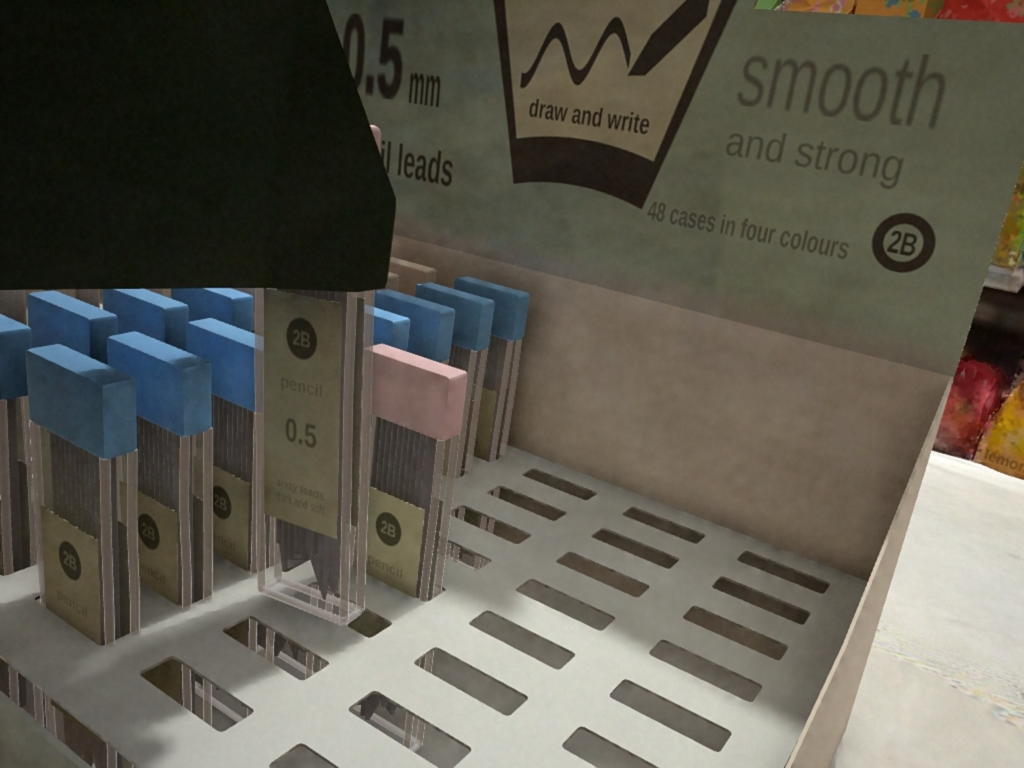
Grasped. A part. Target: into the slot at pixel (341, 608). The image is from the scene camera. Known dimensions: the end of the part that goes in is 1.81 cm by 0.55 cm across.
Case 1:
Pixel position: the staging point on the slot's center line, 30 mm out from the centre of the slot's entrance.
x=354, y=439

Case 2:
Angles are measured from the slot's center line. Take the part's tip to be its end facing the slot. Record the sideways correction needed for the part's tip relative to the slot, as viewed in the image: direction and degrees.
Left, 3°

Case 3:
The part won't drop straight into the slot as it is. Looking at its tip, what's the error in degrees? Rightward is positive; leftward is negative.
+3°

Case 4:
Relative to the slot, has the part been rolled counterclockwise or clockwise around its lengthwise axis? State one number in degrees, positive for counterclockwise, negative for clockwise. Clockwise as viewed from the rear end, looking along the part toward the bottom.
+5

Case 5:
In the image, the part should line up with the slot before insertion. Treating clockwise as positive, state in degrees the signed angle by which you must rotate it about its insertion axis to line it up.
+5°

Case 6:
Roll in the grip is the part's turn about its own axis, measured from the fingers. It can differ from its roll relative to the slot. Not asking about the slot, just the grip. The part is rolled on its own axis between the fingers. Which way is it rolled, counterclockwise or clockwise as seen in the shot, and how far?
Counterclockwise, 3°

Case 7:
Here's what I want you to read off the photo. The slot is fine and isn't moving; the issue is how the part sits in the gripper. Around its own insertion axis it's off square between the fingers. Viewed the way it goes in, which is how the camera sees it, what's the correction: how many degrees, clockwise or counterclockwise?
3 degrees clockwise

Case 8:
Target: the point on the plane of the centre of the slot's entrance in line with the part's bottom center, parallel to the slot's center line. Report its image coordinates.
x=309, y=614

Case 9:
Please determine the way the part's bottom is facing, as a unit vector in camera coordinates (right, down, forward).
[-0.08, 0.96, 0.28]

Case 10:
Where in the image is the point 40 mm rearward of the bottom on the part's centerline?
x=313, y=359

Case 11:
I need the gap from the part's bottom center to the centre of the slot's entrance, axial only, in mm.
2.2 mm

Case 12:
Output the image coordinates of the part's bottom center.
x=310, y=602

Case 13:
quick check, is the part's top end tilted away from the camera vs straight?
yes

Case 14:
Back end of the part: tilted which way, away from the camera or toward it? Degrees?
Away from the camera, 3°

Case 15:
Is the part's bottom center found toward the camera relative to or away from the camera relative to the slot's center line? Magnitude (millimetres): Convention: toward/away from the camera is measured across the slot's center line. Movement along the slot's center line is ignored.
Toward, 1.7 mm

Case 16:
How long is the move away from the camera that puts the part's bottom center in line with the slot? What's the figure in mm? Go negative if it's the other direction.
+1.7
